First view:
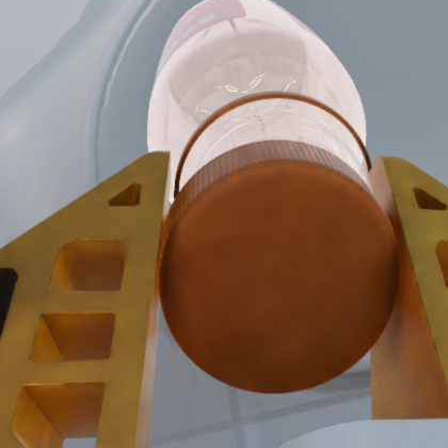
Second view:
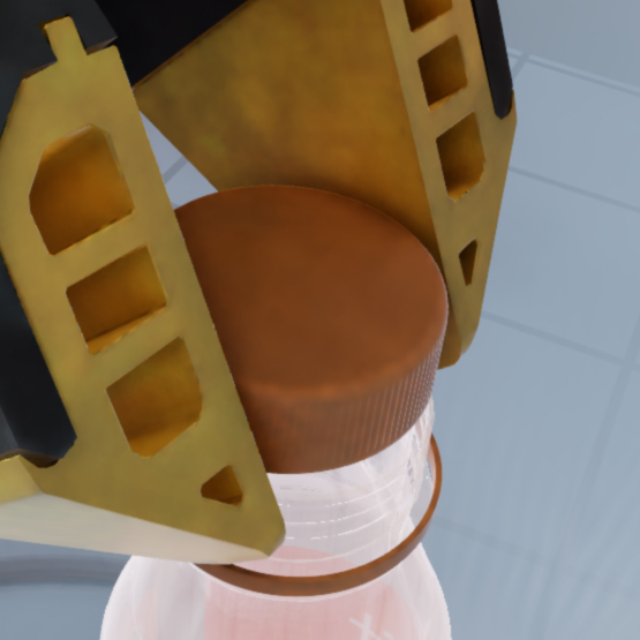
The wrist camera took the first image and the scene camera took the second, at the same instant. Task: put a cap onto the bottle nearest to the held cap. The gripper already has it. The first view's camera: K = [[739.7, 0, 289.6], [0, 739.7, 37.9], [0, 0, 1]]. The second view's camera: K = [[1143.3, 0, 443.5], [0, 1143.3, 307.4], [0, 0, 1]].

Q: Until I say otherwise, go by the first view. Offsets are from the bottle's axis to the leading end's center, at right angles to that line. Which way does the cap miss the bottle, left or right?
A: left
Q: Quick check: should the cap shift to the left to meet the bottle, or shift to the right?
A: It should shift to the right.
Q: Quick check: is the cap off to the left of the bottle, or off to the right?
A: It's off to the left.
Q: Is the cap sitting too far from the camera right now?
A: Yes
